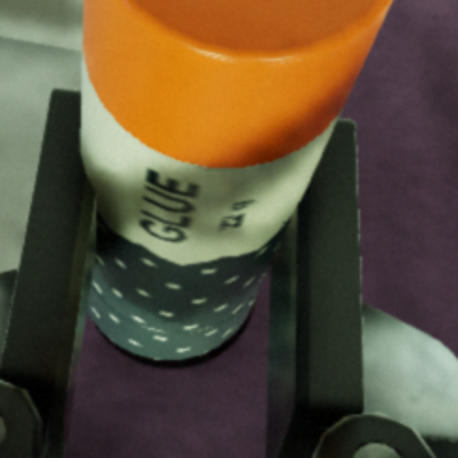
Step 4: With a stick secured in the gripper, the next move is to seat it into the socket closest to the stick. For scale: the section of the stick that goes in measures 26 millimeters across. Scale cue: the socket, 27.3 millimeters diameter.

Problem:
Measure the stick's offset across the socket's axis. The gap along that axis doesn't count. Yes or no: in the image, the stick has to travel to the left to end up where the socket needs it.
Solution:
No

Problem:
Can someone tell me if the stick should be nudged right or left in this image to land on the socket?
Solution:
It should be nudged right.

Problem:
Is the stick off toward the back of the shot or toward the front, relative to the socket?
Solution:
Toward the front

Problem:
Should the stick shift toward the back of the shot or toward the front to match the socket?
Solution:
Toward the back
